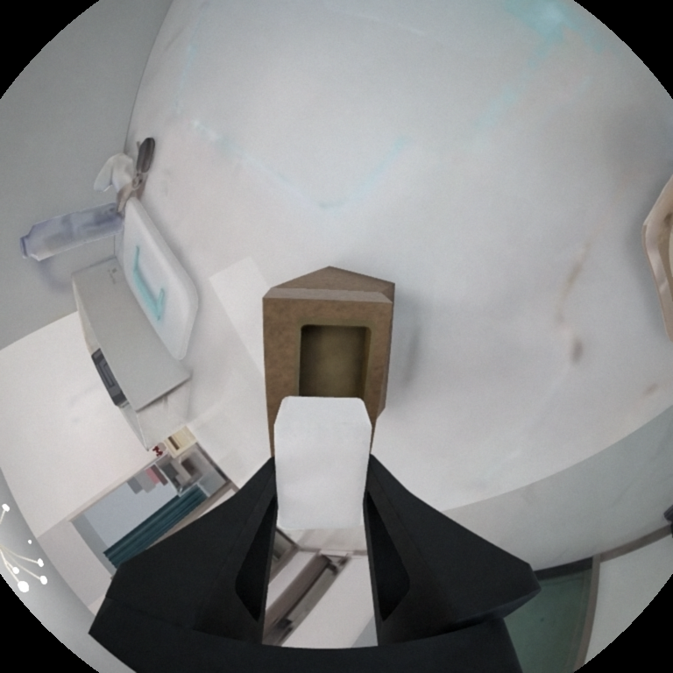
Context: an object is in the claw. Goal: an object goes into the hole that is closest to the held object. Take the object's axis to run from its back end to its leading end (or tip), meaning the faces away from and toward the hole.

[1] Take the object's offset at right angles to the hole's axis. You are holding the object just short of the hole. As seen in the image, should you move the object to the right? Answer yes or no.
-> Yes
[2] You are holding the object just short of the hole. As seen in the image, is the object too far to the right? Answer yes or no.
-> No
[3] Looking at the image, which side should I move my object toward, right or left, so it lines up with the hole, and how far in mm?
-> Right, 8.2 mm
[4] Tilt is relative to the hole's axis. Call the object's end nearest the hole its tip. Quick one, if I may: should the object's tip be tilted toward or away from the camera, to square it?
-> Toward
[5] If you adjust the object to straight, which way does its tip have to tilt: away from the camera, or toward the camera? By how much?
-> Toward the camera, 9 degrees
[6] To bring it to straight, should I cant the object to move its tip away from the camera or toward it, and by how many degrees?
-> Tip toward the camera, 9°
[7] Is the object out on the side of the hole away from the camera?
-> Yes
